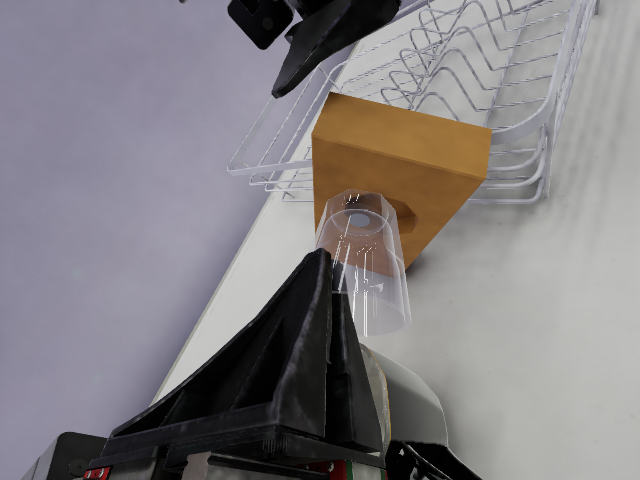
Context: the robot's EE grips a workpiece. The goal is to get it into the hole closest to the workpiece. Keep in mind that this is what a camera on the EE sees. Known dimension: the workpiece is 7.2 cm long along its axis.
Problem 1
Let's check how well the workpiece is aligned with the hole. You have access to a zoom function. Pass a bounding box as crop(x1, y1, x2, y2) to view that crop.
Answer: crop(270, 160, 480, 370)
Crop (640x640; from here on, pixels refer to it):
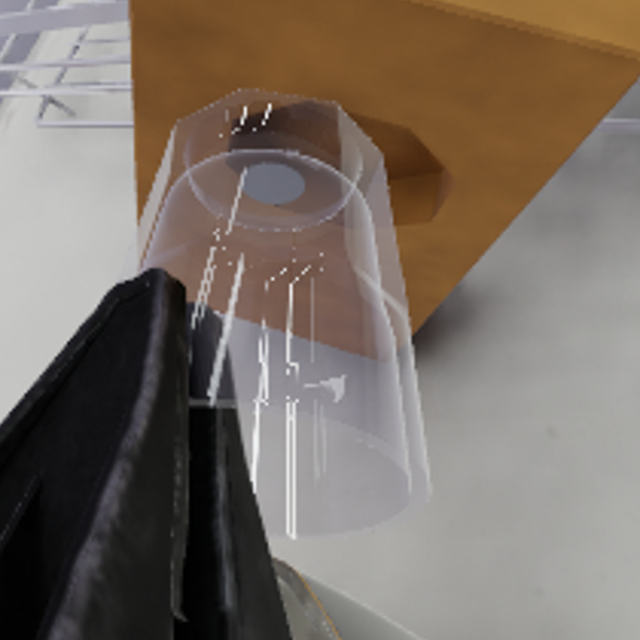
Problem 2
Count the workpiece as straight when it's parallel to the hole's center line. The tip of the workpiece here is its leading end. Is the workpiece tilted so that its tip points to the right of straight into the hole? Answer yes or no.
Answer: no
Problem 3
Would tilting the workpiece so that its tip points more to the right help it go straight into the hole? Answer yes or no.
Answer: yes
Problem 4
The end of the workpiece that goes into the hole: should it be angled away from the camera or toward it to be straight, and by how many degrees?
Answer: Toward the camera, 11°
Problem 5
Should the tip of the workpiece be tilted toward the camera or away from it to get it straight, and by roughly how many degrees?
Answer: Toward the camera, 11°
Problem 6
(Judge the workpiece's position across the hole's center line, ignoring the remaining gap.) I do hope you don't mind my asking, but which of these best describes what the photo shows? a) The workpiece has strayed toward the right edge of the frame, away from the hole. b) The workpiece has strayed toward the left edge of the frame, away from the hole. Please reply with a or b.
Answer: b
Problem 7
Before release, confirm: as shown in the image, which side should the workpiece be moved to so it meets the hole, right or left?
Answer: Right
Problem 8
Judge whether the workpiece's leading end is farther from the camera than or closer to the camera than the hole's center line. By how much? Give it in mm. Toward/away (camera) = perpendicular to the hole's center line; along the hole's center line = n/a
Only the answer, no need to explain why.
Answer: closer, 6.1 mm
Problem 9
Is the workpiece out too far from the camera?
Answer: No
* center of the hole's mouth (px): (334,172)
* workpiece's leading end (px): (271,163)
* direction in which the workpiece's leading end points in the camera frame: [0.15, -0.81, 0.56]
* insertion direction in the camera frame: [0.31, -0.87, 0.38]
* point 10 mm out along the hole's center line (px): (324,210)
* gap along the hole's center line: 5.5 mm
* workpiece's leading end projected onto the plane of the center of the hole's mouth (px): (278,142)
